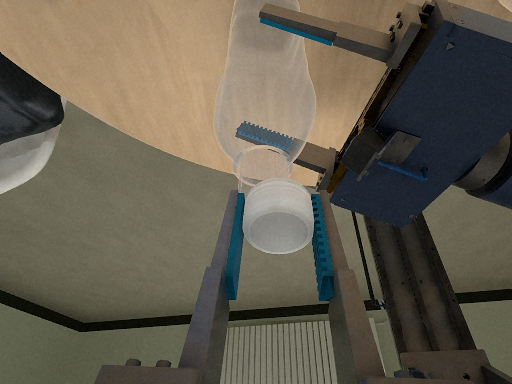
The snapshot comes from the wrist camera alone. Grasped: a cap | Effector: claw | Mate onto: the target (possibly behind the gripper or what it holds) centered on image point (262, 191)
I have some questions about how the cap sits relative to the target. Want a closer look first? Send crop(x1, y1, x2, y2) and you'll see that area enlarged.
crop(190, 150, 350, 310)
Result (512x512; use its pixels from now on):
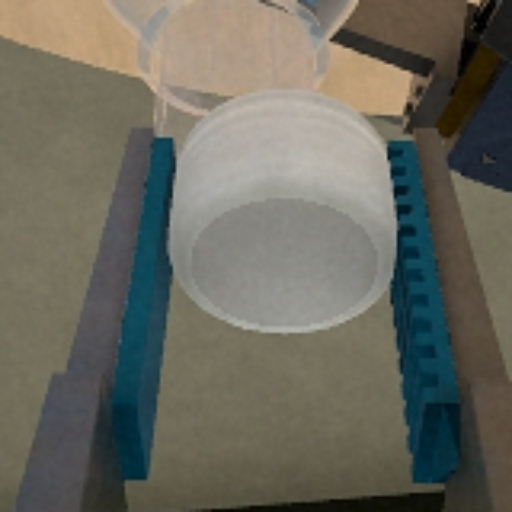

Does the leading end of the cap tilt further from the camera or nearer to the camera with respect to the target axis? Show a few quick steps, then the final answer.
Leading end at [282, 164]
20 mm back along its center line: [283, 257]
If it were straight, that would be at [286, 274]
The difference has a component of 14.8 px nearer to the camera
At about 3.7 px/mm, that's 14.8 / 3.7 = 4.0 mm
Its tail end leans asin(4.0 / 20) = 12° that way, so its leading end points further from the camera
So: Further

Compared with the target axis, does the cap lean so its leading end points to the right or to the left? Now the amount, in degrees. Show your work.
Leading end at [282, 164]
20 mm back along its center line: [283, 257]
If it were straight, that would be at [286, 274]
The difference has a component of 3.0 px to the left
At about 7.05 px/mm, that's 3.0 / 7.05 = 0.4 mm
Its tail end leans asin(0.4 / 20) = 1° that way, so its leading end points to the right
So: 1° right

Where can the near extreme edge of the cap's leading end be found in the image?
[283, 82]

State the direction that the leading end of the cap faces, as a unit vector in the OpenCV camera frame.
[0.05, -0.63, 0.77]

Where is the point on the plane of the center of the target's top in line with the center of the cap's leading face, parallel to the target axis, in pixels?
[281, 129]
